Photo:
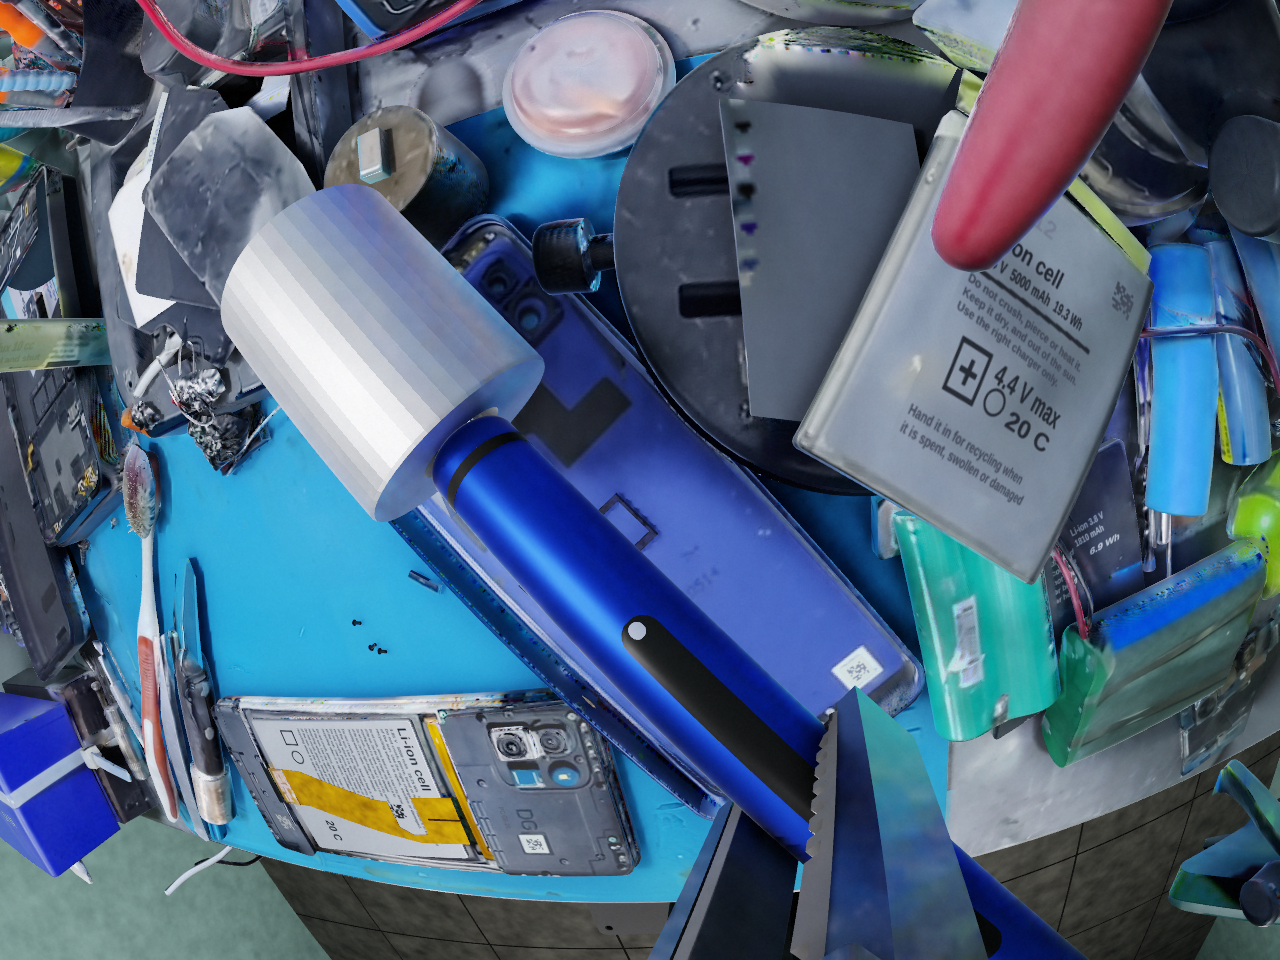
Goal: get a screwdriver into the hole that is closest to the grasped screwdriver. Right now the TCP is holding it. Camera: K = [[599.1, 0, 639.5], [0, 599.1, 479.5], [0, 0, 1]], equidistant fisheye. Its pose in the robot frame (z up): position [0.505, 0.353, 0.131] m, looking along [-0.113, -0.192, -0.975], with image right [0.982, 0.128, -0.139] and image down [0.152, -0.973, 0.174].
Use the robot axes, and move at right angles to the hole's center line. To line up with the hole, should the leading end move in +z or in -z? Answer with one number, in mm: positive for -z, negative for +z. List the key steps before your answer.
Move right ≈ 0.0 mm, along [0.57, 0.73, -0.39]
Move away from the camera ≈ 3.0 mm, along [-0.24, -0.30, -0.92]
z: 0.0 × -0.39 + 3.0 × -0.92 = -2.8 mm
Final answer: 2.8
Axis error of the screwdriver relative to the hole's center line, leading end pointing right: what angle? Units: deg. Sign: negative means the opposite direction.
0
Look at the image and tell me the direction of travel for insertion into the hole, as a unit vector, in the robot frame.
[-0.79, 0.61, 0.00]
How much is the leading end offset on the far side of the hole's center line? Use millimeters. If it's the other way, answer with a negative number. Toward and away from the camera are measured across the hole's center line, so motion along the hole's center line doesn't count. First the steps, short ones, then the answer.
Leading end at (467, 449), hole at (461, 443)
Gap along the axis ≈ 2.2 mm
Pushed straight in, it lands at (458, 440)
Its miss has a component of 3.9 px towards the camera
Scale that way ≈ 1.31 px/mm
Offset = 3.9 / 1.31 = 3.0 mm
Final answer: -3.0
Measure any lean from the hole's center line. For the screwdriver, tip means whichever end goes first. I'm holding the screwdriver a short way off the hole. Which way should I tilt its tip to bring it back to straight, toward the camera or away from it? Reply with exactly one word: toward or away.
toward
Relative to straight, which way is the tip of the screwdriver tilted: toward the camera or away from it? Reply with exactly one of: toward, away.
away
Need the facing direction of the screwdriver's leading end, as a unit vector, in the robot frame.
[-0.82, 0.48, -0.32]
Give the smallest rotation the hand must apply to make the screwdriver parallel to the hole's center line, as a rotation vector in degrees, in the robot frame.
[12, 15, -7]
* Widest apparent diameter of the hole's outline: 100 px
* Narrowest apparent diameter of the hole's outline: 22 px
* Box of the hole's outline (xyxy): [424, 407, 498, 478]
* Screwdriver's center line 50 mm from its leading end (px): (685, 674)
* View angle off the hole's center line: 77°
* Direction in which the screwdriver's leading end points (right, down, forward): [-0.70, -0.64, 0.32]
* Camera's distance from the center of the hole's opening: 10.4 cm
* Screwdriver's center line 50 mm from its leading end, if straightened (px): (677, 662)
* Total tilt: 20°
